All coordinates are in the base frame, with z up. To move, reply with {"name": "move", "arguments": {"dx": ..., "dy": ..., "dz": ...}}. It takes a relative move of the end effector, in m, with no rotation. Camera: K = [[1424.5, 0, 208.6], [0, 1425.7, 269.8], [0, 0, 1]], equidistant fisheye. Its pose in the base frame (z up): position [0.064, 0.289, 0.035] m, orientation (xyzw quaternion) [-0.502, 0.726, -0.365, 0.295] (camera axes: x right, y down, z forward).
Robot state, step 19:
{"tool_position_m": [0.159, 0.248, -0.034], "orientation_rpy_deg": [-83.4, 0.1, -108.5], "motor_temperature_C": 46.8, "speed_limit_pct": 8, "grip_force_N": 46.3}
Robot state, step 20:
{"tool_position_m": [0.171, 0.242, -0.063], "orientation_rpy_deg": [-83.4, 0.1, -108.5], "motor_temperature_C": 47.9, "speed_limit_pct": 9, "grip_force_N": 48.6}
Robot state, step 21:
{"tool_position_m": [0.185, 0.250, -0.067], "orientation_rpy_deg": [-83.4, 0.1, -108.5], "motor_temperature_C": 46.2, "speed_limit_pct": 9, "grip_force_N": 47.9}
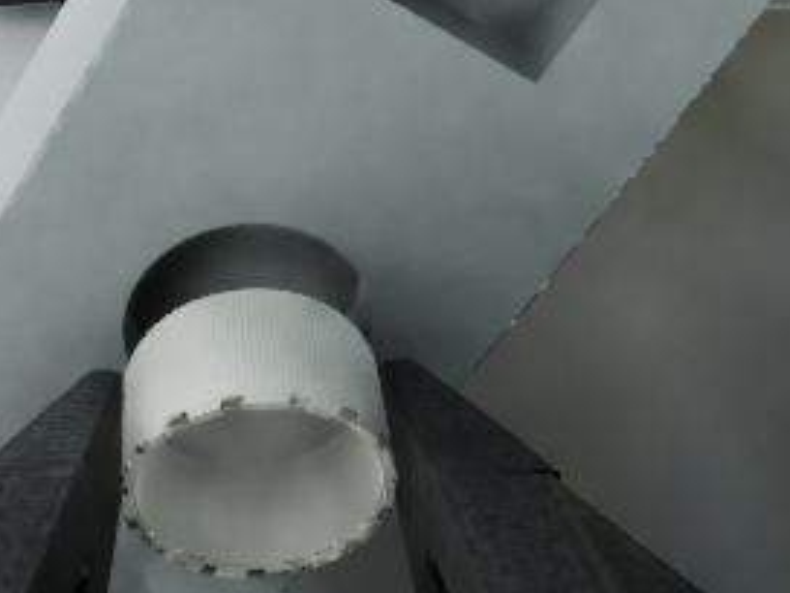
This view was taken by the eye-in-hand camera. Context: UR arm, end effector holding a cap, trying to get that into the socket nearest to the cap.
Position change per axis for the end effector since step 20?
[0.014, 0.008, -0.004]
